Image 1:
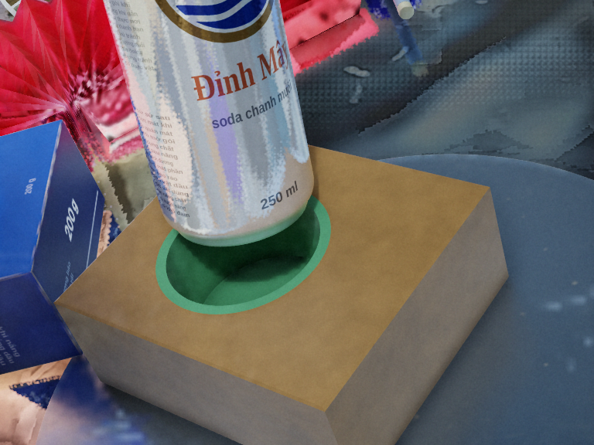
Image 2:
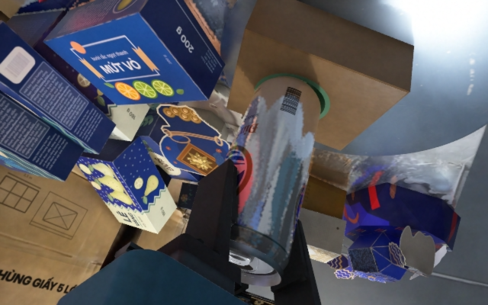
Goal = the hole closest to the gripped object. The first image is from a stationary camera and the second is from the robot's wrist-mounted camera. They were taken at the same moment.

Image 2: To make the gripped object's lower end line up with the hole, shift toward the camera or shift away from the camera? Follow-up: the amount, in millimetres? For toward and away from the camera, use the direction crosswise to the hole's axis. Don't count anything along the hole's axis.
away, 9 mm

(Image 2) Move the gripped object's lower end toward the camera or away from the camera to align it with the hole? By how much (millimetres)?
away, 9 mm

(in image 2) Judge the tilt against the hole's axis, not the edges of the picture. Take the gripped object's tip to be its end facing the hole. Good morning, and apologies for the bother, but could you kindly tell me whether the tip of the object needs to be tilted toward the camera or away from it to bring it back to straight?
Toward

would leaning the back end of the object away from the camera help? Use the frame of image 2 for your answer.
yes
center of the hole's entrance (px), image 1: (242, 245)
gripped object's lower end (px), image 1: (242, 211)
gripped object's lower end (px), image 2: (287, 100)
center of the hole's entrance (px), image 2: (290, 100)
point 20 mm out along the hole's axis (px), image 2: (285, 120)
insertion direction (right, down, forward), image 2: [0.30, -0.86, 0.42]
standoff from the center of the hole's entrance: 7 mm
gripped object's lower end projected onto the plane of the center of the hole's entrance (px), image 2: (289, 93)
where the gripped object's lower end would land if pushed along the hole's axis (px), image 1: (248, 226)

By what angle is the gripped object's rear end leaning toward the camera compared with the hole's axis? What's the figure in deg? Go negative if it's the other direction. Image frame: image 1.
-9

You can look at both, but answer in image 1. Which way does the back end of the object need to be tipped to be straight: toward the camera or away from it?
The back end needs to be tipped toward the camera.
